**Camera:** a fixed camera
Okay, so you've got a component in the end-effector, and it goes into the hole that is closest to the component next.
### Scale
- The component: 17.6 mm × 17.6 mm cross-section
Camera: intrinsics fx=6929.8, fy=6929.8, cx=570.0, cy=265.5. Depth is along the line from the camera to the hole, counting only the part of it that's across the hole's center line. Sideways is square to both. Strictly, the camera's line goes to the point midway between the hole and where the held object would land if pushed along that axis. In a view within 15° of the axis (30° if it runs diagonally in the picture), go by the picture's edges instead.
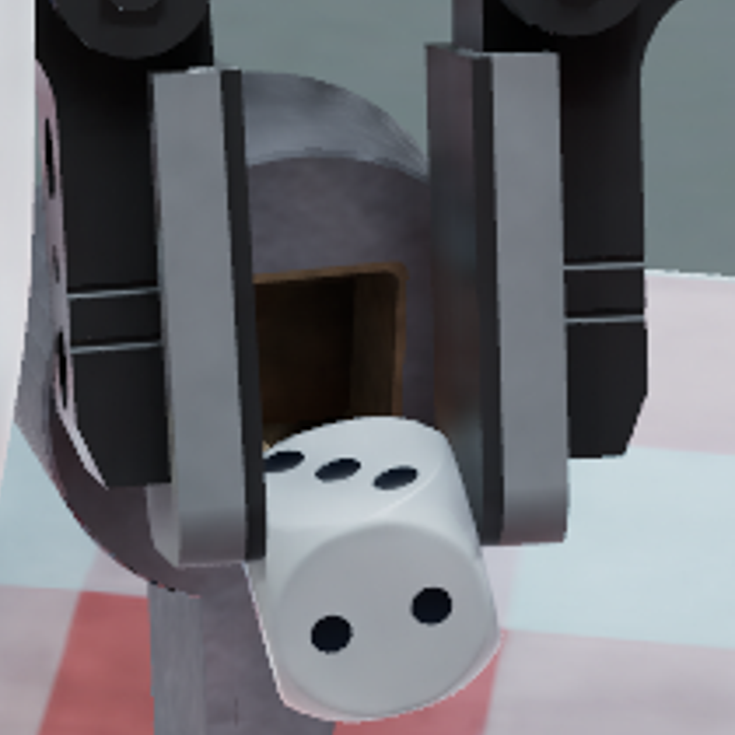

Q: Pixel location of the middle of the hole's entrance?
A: [286, 382]
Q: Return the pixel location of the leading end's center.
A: [346, 518]
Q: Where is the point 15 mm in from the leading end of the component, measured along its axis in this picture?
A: [376, 605]
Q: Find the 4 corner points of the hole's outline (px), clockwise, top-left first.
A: [181, 290], [399, 269], [389, 471], [174, 495]
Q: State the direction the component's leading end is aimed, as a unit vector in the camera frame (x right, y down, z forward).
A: [-0.18, -0.40, 0.90]
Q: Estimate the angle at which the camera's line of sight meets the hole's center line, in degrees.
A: 32°
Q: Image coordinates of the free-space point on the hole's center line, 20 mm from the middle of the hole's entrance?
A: [363, 491]
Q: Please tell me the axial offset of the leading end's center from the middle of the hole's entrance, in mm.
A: 23.8 mm
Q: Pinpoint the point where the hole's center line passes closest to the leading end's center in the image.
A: [379, 512]
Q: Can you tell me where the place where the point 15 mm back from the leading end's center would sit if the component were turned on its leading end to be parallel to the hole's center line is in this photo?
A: [407, 606]
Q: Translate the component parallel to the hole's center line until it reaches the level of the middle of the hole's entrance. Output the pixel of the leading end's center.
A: [255, 388]
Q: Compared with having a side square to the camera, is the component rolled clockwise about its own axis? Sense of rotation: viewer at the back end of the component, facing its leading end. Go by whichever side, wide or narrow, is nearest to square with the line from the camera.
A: Yes
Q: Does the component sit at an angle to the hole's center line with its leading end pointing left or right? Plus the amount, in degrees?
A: Right, 7°
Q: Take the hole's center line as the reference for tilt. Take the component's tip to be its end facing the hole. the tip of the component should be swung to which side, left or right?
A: left
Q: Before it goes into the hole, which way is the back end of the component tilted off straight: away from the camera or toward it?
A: The back end is tilted 6° toward the camera.
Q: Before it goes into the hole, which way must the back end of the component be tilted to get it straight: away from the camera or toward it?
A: The back end must be tilted 6° away from the camera.
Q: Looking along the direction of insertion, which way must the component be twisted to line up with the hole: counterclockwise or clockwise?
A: clockwise
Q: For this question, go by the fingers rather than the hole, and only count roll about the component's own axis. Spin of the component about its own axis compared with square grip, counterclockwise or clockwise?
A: Counterclockwise
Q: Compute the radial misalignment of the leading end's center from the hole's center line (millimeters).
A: 2.6 mm
